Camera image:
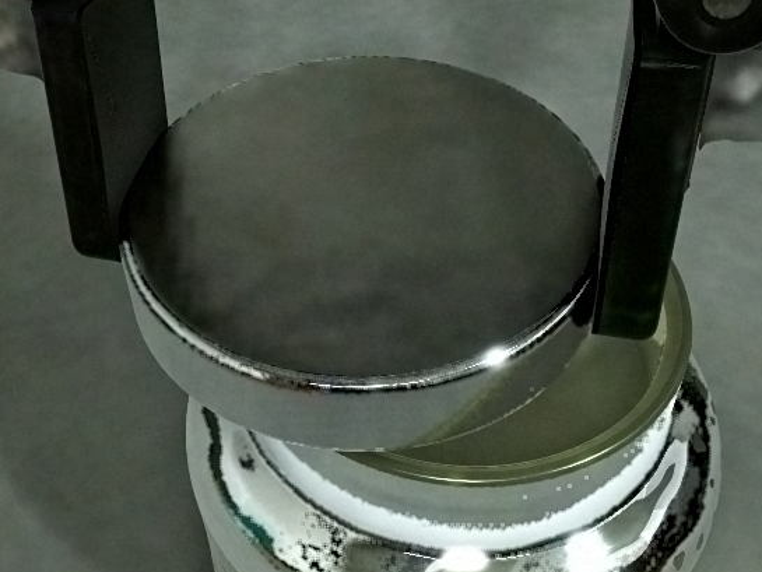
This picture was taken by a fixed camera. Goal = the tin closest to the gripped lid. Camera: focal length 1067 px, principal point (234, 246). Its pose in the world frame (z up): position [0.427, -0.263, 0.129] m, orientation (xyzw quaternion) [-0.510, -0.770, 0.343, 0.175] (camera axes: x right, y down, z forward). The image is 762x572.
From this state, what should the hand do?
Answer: Shift the gripped lid 13.1 mm right and 3.4 mm to the near side. Then push it straight on.
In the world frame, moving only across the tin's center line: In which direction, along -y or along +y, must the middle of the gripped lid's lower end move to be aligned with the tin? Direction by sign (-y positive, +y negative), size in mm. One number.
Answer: -13.5
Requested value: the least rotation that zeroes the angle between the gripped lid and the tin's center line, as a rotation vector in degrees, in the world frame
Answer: [-1, 0, 0]
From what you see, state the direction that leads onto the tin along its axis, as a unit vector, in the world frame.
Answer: [0.00, 0.00, -1.00]
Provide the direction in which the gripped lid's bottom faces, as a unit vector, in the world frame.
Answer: [-0.01, 0.02, -1.00]
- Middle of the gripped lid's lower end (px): (359, 259)
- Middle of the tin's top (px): (455, 288)
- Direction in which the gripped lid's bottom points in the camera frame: [0.10, 0.71, 0.70]
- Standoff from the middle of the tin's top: 1.3 mm
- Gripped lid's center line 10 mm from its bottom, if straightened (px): (359, 206)
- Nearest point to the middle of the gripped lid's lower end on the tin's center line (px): (455, 282)
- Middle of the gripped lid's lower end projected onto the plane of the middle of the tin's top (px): (359, 266)
